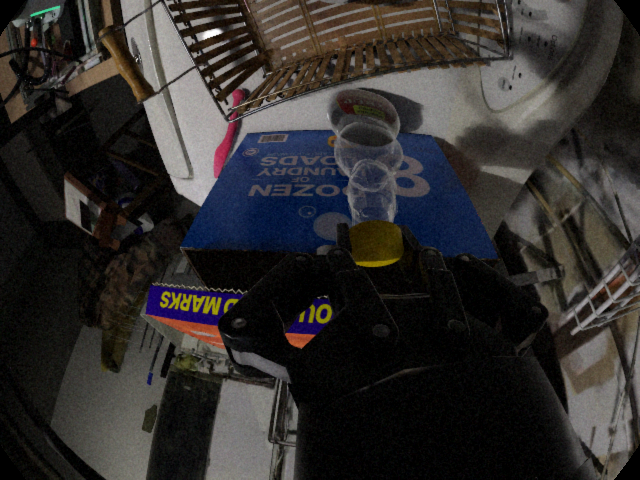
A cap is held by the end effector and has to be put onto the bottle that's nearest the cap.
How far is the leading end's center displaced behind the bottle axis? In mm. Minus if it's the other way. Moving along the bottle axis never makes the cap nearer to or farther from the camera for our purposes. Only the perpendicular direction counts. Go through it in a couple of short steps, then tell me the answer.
Leading end at (373, 234), bottle at (373, 221)
Gap along the axis ≈ 15.0 mm
Pushed straight on, it lands at (372, 218)
Its miss has a component of 3.2 px toward the viewer
Scale that way ≈ 1.08 px/mm
Offset = 3.2 / 1.08 = 3.0 mm
So: -3.0
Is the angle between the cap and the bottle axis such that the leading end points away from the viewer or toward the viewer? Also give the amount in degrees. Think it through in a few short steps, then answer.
If it were straight, the cap would be seen about 46° from end-on
It's seen about 60° from end-on
Its back end leans 60 - 46 = 14° away from the viewer, so its leading end points toward the viewer
So: Toward, 14°
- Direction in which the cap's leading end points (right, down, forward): [0.01, -0.87, 0.49]
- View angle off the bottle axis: 44°
